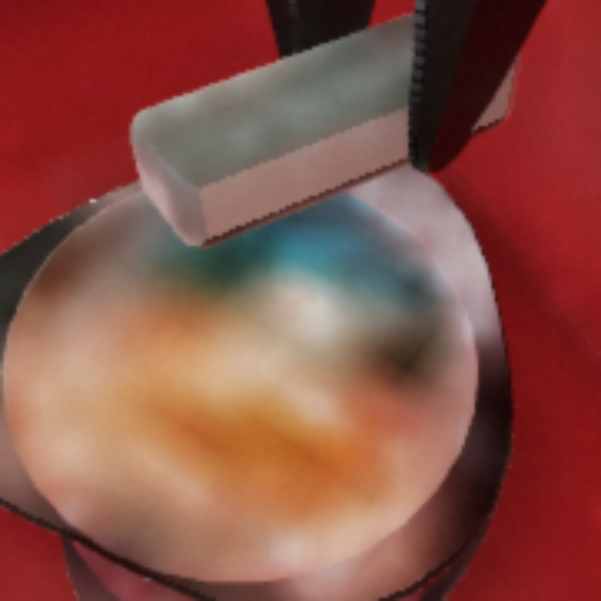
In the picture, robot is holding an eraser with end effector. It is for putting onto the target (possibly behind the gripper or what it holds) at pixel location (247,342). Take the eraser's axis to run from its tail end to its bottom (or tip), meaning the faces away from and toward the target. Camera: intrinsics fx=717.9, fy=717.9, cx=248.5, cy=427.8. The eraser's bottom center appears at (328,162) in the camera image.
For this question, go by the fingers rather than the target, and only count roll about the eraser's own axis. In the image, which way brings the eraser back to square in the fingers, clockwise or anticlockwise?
anticlockwise
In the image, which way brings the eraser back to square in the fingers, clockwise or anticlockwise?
anticlockwise
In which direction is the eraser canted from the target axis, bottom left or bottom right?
right
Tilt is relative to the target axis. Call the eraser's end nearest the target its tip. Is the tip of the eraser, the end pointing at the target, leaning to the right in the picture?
Yes
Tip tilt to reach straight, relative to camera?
12.3° away from the camera.
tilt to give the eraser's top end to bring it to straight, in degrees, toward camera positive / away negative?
+12.3°
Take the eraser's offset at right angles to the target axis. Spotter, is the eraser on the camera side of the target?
No
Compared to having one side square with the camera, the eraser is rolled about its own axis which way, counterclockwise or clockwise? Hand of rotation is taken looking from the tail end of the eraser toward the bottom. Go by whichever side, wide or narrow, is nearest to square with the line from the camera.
counterclockwise
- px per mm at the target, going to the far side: 7.7
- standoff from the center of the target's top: 14.9 mm
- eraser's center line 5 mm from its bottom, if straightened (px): (333,122)
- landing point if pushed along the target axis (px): (317,257)
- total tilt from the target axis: 13.8°
